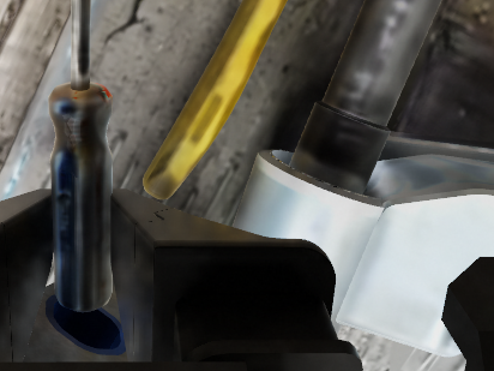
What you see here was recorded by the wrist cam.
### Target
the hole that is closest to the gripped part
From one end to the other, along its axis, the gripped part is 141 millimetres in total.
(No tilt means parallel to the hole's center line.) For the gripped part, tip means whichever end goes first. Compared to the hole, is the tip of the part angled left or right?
Right.
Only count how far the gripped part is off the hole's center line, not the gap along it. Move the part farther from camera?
Yes
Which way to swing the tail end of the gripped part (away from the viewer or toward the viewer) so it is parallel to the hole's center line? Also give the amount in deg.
Away, 11 degrees
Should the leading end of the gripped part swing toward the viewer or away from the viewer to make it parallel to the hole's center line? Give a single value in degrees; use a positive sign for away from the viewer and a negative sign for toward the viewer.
-11
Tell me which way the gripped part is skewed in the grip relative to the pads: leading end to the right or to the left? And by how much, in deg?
0 degrees
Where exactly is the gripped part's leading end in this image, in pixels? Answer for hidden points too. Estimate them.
(83, 302)
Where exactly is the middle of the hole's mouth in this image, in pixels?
(87, 323)
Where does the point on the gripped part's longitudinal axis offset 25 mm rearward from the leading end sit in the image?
(82, 214)
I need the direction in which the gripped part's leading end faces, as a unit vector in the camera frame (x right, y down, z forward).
[-0.02, 0.93, 0.38]
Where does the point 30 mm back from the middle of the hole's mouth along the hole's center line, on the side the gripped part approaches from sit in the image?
(142, 226)
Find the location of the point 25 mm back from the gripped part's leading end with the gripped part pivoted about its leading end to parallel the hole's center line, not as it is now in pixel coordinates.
(129, 220)
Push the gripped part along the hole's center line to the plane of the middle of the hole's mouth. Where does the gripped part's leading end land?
(74, 318)
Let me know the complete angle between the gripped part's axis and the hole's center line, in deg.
27 degrees
